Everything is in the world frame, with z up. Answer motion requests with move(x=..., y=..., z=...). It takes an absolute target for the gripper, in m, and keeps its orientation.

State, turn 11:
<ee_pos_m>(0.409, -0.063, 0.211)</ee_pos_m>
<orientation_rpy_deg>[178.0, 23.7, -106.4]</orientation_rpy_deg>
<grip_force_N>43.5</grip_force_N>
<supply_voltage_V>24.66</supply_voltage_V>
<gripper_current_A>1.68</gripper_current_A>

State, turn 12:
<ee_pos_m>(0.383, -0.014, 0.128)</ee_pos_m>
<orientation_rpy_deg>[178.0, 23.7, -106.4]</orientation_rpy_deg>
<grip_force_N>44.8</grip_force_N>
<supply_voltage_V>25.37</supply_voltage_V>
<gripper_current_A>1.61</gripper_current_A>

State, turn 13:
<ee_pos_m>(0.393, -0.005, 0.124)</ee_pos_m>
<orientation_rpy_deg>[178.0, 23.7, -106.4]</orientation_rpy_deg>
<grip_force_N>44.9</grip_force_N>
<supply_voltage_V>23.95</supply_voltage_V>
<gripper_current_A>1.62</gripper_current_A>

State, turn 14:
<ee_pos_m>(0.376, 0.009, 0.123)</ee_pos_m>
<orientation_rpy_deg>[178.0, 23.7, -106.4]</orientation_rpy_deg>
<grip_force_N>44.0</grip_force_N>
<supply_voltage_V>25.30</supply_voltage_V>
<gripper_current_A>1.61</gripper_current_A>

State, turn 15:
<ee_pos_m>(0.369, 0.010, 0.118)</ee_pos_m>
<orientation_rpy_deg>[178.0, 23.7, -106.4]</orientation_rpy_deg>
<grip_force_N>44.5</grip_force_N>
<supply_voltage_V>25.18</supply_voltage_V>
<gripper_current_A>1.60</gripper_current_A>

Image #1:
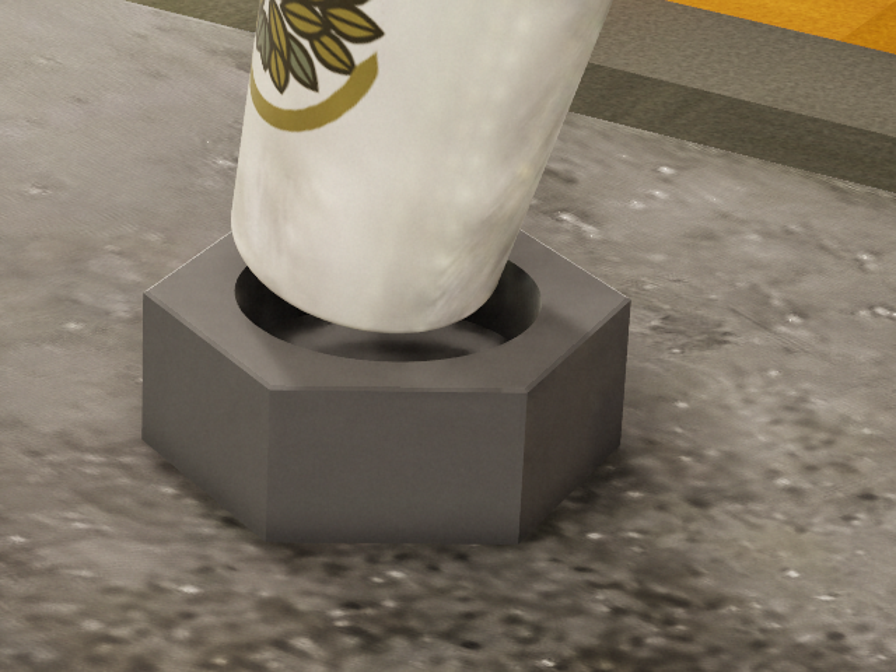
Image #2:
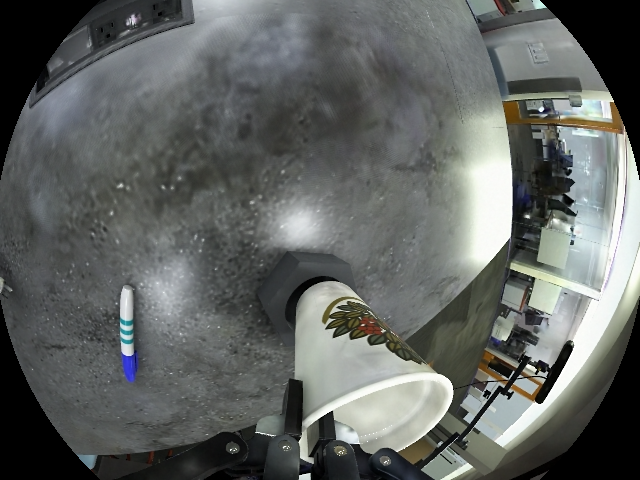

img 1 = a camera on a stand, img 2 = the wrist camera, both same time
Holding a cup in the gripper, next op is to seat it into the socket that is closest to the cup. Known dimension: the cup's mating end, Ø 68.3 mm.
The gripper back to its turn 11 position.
move(x=0.409, y=-0.063, z=0.211)
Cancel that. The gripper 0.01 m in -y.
move(x=0.369, y=0.000, z=0.118)
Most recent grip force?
44.5 N
